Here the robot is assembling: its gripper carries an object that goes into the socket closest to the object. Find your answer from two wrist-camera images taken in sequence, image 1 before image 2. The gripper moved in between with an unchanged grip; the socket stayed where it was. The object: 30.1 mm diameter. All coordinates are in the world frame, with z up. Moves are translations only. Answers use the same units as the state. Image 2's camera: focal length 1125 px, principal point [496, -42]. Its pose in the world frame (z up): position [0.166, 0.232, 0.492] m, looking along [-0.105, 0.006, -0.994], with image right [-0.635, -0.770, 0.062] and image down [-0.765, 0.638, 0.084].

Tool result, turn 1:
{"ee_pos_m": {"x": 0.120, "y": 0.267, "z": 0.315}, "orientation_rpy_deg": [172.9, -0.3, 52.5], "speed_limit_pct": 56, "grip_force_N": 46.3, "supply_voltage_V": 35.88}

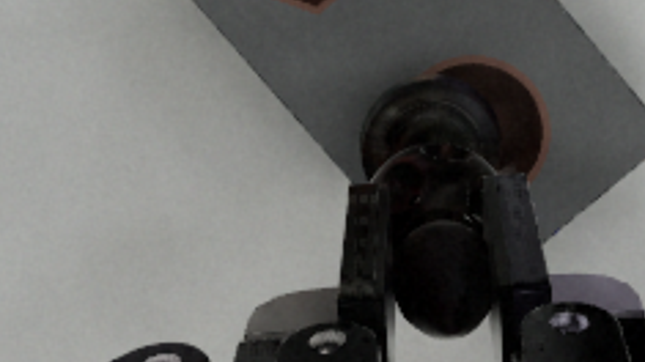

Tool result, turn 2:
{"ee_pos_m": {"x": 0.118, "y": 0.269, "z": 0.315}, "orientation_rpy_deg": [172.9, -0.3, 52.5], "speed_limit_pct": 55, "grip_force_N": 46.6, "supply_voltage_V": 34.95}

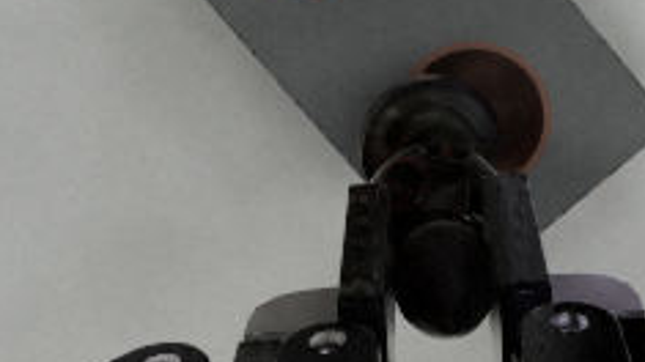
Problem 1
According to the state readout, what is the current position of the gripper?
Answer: {"x": 0.118, "y": 0.269, "z": 0.315}

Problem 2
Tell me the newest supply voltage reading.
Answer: 34.95 V
